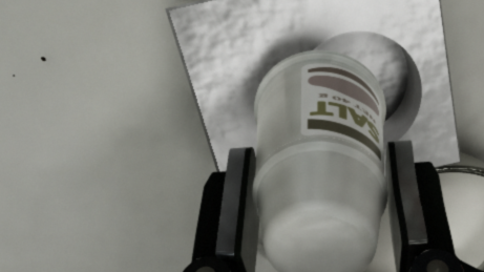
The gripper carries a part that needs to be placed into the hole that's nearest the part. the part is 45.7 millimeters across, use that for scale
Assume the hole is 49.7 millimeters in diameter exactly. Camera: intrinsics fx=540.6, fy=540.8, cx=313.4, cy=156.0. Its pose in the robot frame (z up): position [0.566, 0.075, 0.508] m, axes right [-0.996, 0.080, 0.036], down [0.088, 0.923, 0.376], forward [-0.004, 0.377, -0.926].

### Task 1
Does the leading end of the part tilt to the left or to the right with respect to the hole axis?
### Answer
right

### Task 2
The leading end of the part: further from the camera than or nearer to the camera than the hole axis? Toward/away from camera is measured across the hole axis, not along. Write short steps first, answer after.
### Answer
Leading end at (319, 110), hole at (357, 96)
Gap along the axis ≈ 19.8 mm
Pushed straight in, it lands at (317, 95)
Its miss has a component of 12.7 px nearer to the camera
Scale that way ≈ 2.51 px/mm
Offset = 12.7 / 2.51 = 5.1 mm
Answer: nearer

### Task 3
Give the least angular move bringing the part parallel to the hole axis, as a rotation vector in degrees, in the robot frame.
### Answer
[13, -4, 0]

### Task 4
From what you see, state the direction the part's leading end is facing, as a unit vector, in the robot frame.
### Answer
[-0.07, -0.22, -0.97]

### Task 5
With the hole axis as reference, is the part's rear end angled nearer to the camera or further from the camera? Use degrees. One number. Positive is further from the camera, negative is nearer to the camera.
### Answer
12

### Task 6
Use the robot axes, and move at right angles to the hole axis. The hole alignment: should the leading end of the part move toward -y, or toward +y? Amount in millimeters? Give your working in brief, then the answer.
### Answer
Move to the right ≈ 14.7 mm, along [-0.98, -0.20, 0.00]
Move further from the camera ≈ 5.1 mm, along [-0.20, 0.98, 0.00]
y: 14.7 × -0.2 + 5.1 × 0.98 = 2.1 mm
Answer: +y, 2.1 mm

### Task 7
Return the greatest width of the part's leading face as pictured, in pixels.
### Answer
131 px

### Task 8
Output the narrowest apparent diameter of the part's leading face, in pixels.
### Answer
113 px

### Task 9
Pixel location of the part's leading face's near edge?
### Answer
(300, 52)

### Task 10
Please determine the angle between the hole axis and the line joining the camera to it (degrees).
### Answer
17°

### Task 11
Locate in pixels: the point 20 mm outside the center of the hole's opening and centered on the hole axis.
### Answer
(364, 111)

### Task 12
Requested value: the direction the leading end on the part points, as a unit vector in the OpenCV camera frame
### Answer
[0.02, -0.57, 0.82]
